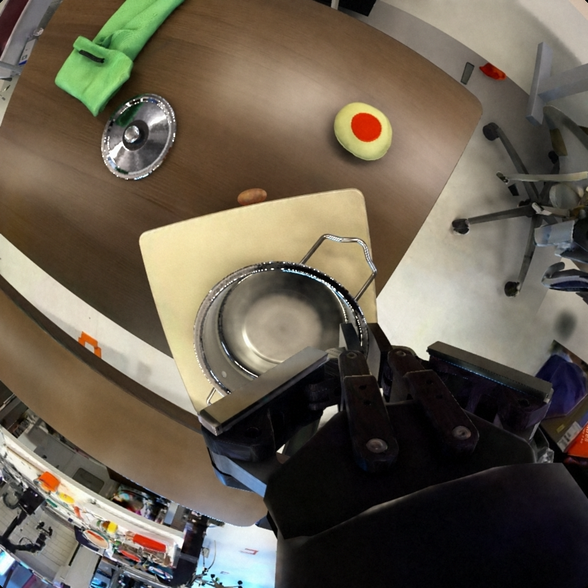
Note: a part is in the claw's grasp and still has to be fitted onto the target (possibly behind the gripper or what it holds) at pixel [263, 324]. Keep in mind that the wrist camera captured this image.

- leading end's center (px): (282, 328)
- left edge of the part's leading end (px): (219, 313)
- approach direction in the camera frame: [0.03, -0.31, 0.95]
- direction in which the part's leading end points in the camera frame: [0.03, -0.30, 0.95]
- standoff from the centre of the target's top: 2 mm
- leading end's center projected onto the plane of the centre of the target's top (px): (283, 327)
